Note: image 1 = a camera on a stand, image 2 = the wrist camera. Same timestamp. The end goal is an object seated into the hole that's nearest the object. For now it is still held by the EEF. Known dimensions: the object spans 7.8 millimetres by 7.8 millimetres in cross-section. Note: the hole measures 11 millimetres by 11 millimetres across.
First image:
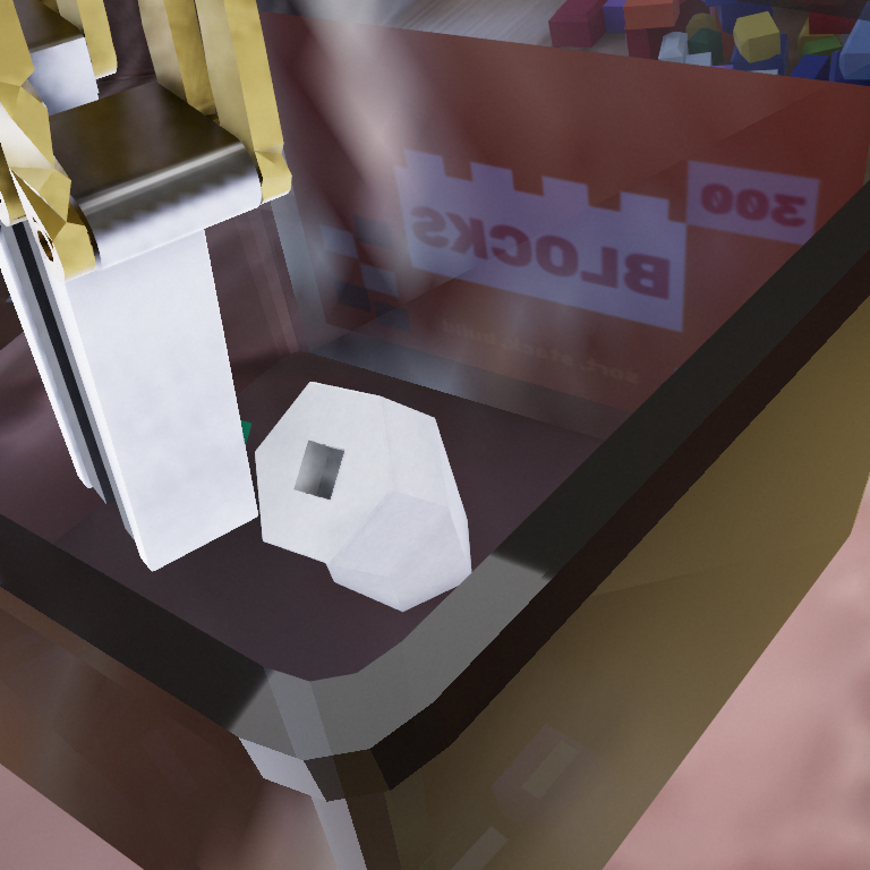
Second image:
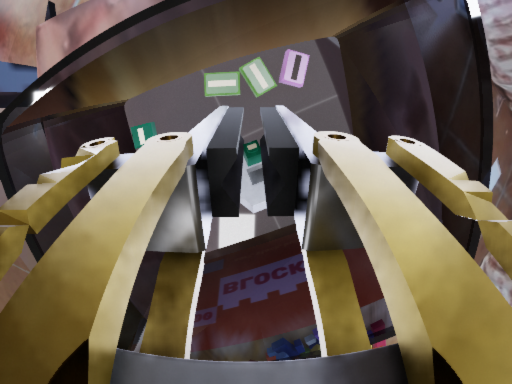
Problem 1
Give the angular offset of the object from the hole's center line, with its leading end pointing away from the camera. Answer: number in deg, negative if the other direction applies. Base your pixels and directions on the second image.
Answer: -1
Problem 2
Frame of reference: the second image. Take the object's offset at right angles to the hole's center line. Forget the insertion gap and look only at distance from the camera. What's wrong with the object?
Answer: Too close to the camera.
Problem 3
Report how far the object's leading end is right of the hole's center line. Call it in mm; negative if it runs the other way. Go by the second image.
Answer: -2.5
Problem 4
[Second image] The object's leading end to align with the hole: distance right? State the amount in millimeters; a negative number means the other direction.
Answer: 2.5
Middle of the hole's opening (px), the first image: (319, 469)
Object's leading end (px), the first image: (232, 440)
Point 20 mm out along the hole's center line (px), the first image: (250, 449)
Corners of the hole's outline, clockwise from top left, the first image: (308, 439), (345, 449), (330, 500), (293, 489)
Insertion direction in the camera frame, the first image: [0.59, 0.23, 0.78]
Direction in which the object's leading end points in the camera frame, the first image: [0.61, 0.22, 0.76]
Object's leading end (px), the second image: (252, 157)
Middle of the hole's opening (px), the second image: (257, 173)
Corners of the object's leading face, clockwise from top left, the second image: (242, 153), (256, 148), (262, 161), (248, 166)
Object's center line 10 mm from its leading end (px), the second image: (252, 148)
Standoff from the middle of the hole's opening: 27.7 mm
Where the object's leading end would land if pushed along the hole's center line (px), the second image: (253, 176)
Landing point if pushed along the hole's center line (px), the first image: (329, 469)
